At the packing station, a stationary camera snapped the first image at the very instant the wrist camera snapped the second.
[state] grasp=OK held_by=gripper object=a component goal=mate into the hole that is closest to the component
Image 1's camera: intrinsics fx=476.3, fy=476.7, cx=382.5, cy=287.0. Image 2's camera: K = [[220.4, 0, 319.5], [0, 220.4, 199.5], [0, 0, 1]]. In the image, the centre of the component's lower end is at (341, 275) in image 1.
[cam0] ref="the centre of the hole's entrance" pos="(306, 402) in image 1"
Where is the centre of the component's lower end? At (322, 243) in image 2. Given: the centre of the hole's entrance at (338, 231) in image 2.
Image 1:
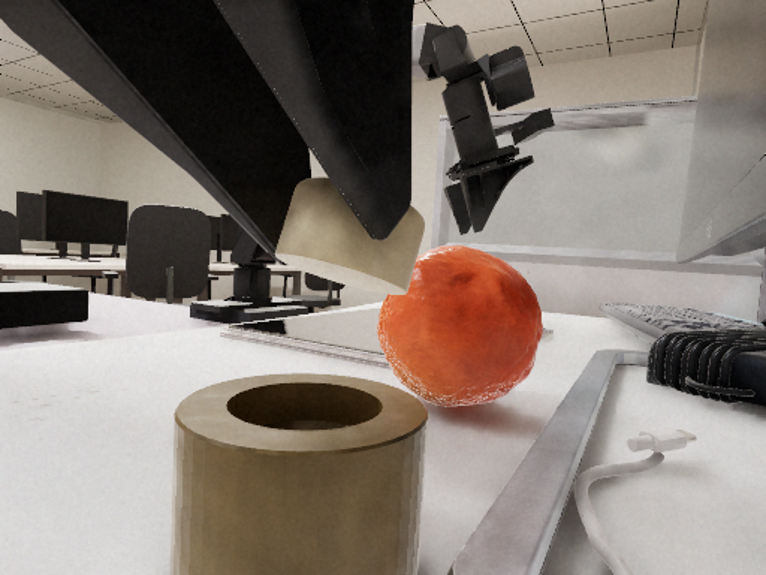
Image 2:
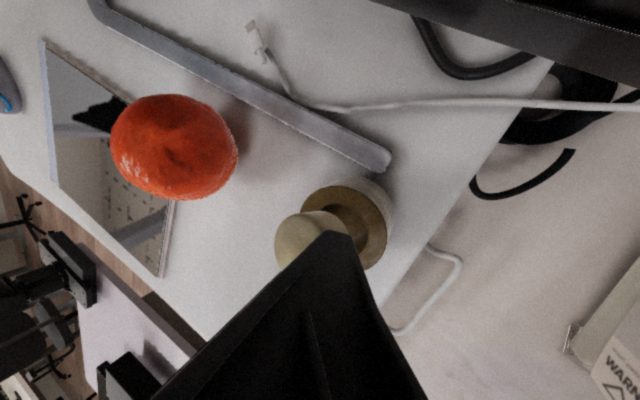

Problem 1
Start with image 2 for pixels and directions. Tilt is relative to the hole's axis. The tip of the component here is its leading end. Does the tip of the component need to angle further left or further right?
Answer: Further left
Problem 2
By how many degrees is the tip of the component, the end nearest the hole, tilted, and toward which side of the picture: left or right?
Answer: 11° to the right
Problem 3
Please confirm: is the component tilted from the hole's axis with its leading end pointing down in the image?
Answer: Yes
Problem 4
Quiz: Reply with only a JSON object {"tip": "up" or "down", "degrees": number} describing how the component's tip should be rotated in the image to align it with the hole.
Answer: {"tip": "up", "degrees": 12}
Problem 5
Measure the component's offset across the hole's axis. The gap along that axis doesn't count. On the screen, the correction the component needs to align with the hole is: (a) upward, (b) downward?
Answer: (b) downward
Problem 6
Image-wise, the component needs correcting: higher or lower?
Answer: Lower
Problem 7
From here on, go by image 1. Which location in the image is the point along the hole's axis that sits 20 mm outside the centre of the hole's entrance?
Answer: (310, 315)
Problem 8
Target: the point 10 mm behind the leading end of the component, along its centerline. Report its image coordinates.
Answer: (353, 233)
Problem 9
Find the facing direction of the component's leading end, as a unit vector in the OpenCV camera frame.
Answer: [-0.27, 0.96, -0.12]
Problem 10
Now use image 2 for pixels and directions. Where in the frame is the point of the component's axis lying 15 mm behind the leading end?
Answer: (301, 250)
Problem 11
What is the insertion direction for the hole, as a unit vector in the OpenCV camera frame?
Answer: [0.40, -0.25, 0.88]
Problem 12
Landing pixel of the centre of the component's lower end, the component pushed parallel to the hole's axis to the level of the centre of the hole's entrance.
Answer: (342, 221)
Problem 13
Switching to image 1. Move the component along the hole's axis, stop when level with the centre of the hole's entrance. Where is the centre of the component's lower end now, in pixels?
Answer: (334, 407)
